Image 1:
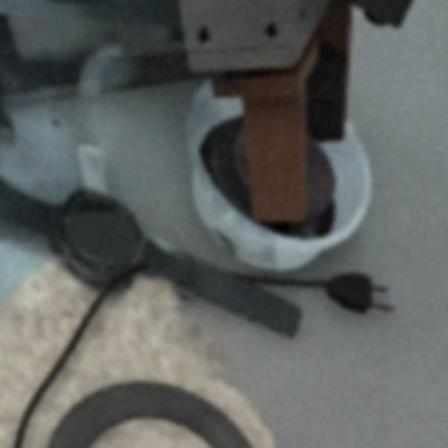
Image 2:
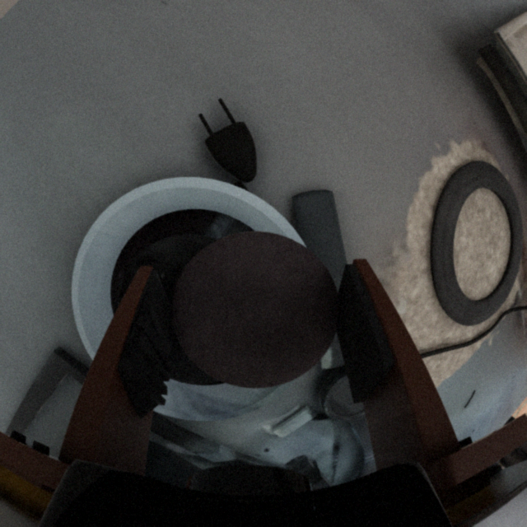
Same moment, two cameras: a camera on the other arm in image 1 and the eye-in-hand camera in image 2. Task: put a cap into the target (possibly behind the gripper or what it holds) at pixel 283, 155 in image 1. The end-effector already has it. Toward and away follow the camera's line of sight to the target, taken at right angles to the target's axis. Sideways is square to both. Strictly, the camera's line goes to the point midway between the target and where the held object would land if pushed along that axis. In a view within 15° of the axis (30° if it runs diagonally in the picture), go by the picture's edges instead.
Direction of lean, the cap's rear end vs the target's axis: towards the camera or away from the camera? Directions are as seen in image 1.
away
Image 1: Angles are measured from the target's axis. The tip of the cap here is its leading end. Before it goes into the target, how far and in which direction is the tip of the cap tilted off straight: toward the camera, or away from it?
4° toward the camera
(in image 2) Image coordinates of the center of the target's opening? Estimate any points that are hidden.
[186, 319]
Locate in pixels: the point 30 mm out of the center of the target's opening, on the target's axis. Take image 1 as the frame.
[309, 97]
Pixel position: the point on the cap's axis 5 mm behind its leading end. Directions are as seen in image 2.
[255, 320]
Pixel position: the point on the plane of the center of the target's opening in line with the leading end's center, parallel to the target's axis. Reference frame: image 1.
[273, 195]
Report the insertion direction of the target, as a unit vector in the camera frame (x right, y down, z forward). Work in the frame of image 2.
[-0.09, -0.16, 0.98]
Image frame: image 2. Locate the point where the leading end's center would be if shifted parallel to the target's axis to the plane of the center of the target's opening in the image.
[253, 303]
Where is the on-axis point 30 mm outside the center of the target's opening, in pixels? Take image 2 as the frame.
[168, 354]
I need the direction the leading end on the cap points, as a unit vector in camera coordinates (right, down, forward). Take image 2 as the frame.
[-0.03, -0.17, 0.99]
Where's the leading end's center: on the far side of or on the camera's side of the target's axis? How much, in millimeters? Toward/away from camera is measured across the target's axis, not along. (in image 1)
camera's side, 27.8 mm
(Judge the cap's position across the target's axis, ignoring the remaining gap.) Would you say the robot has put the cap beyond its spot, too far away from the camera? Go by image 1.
No
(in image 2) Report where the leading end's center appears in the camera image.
[255, 314]
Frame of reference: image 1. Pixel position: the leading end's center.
[284, 172]
